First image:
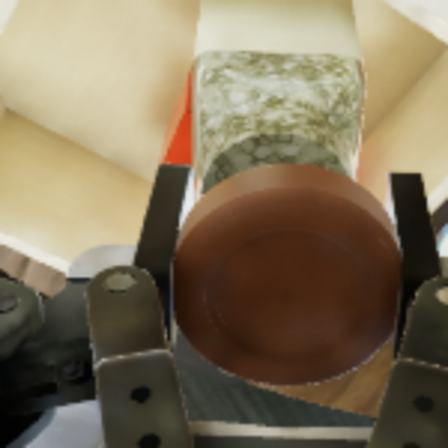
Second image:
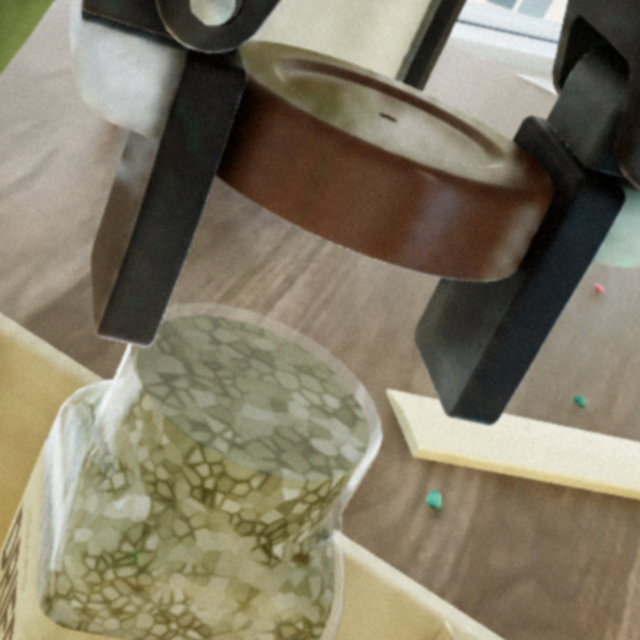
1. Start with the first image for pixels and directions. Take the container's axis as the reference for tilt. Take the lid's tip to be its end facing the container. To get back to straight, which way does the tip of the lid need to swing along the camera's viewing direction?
Toward the camera

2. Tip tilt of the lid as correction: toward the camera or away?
As correction, the tip should be tilted 8° toward the camera.

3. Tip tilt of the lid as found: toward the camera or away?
As found, the tip is tilted 8° away from the camera.

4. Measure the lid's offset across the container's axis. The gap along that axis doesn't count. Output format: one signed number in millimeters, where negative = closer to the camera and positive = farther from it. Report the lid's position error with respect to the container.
-6

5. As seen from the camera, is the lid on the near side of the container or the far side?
near

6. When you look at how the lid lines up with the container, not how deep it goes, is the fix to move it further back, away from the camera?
Yes

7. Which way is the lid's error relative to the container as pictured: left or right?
Right

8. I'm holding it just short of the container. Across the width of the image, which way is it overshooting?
To the right.
